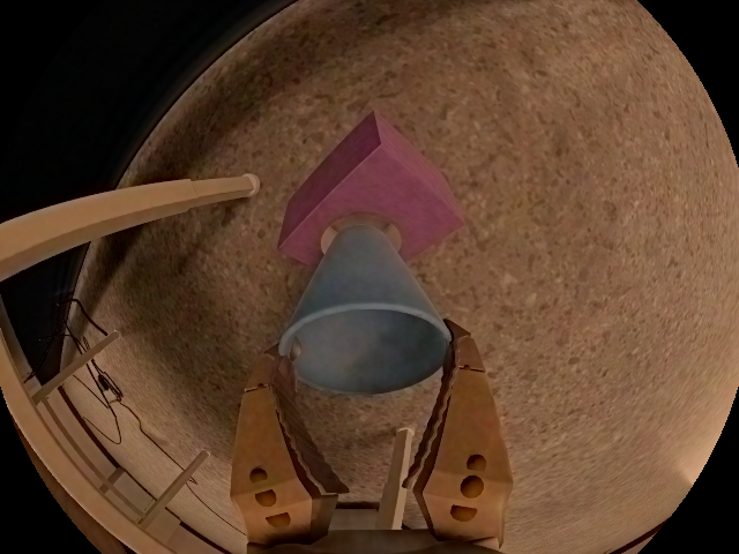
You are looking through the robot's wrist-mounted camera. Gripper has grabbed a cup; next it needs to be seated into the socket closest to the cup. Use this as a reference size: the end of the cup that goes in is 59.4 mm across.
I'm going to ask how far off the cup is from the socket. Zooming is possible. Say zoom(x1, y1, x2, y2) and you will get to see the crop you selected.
zoom(210, 120, 490, 400)
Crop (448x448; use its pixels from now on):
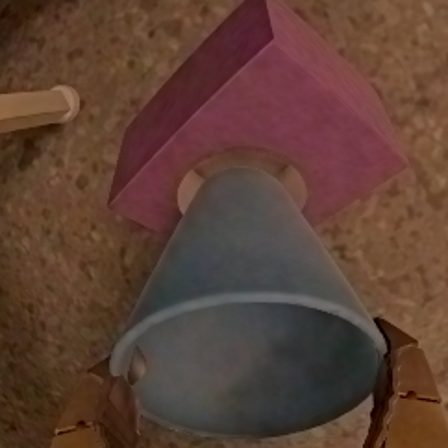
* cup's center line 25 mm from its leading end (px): [242, 240]
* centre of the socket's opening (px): [242, 200]
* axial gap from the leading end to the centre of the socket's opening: 6.9 mm
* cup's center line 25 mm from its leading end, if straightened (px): [242, 248]
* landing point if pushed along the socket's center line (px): [240, 193]
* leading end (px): [240, 204]

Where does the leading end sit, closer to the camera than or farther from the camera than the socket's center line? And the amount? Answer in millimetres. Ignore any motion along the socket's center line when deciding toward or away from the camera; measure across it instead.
4.6 mm closer

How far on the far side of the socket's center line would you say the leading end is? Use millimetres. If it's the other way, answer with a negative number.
-4.6
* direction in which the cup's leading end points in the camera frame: [-0.05, -0.67, 0.74]

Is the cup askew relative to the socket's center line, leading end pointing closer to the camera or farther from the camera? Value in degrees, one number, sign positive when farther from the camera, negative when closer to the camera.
12

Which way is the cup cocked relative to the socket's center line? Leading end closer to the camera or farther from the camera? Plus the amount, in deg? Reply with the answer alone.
12 deg farther
